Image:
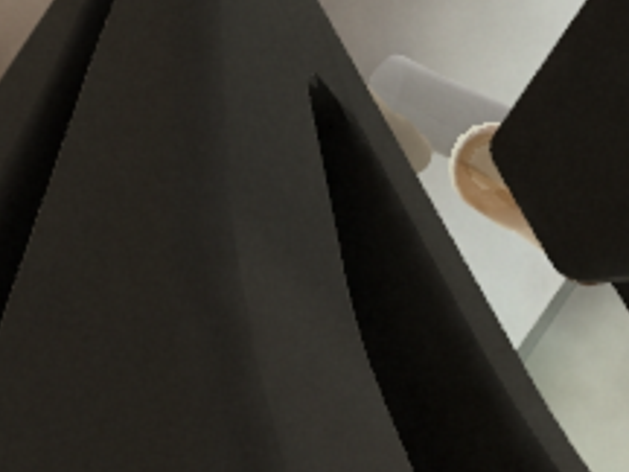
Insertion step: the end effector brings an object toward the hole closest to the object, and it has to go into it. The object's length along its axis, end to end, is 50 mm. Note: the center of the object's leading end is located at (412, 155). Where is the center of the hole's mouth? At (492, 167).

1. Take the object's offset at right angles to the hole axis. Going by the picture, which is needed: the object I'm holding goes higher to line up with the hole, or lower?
higher
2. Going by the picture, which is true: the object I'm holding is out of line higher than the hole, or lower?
lower
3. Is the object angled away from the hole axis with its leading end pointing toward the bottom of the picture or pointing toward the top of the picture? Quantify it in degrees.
Hard to tell from this view: probably between 10° up and 23° down. I'd look again from closer, or from another side.
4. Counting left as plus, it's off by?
4.5 mm
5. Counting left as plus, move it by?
-4.5 mm
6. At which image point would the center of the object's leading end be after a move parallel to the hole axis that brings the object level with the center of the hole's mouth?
(452, 182)
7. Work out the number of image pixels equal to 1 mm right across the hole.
9.6
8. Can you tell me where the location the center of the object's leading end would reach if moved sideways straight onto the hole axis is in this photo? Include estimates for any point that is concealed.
(455, 138)
